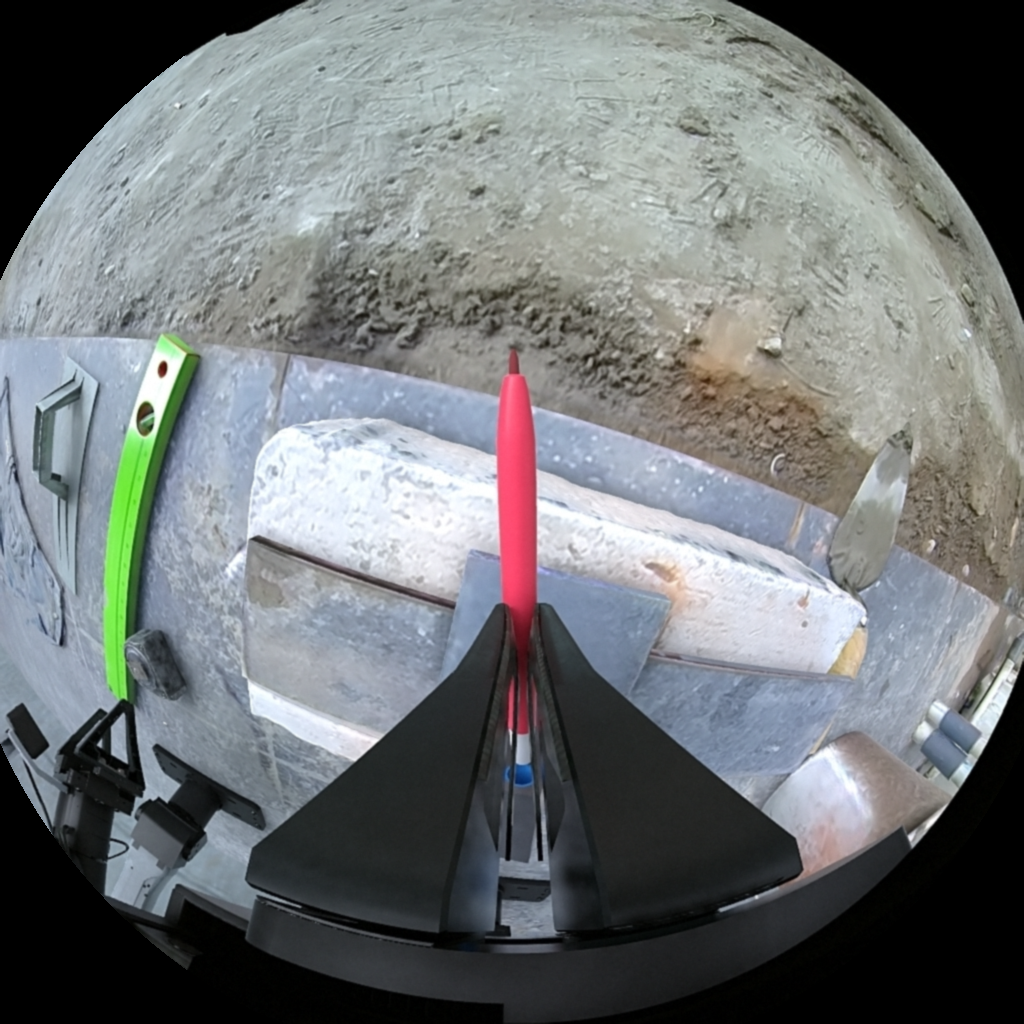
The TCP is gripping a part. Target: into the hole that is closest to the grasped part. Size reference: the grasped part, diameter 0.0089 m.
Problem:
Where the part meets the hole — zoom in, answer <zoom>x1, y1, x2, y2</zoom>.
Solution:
<zoom>440, 710, 570, 840</zoom>
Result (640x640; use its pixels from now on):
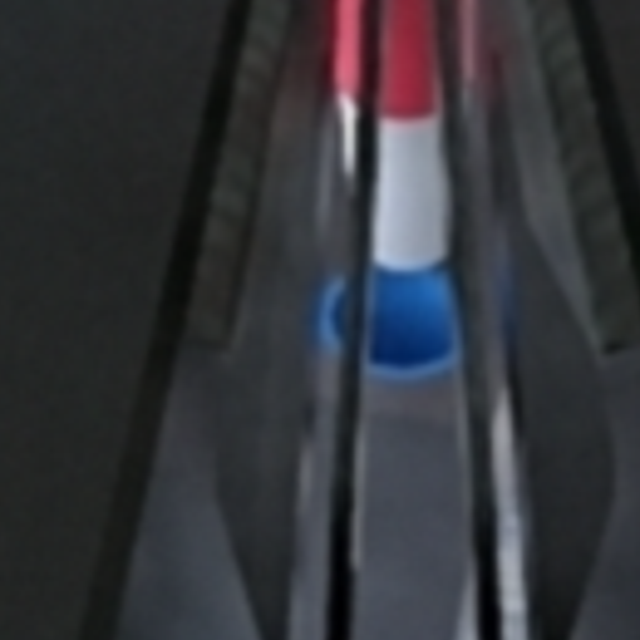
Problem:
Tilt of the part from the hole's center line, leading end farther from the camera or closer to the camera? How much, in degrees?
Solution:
farther, 8°
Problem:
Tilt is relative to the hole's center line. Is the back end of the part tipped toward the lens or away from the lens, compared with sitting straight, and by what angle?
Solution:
Toward the lens, 8°
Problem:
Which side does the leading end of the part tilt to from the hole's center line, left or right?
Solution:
right
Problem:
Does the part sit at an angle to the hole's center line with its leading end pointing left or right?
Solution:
right
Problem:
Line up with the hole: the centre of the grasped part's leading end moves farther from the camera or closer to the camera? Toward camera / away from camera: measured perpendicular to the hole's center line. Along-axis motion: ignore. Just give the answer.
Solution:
closer
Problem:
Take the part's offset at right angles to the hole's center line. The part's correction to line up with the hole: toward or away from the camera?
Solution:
Toward
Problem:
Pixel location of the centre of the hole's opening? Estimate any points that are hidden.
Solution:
[399, 318]
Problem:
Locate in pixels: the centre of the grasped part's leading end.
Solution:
[406, 235]
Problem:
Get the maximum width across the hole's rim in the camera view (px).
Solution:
136 px
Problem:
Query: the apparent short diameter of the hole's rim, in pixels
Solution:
97 px
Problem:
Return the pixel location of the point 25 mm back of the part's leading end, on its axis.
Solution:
[403, 27]
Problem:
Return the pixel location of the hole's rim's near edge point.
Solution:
[394, 367]
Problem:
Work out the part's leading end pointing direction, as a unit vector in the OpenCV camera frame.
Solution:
[0.03, 0.94, 0.33]
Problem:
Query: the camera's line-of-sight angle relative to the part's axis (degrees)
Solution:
34°
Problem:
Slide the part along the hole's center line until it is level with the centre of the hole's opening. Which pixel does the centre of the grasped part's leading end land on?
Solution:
[404, 262]
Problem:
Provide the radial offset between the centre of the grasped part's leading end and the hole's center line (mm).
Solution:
5.8 mm
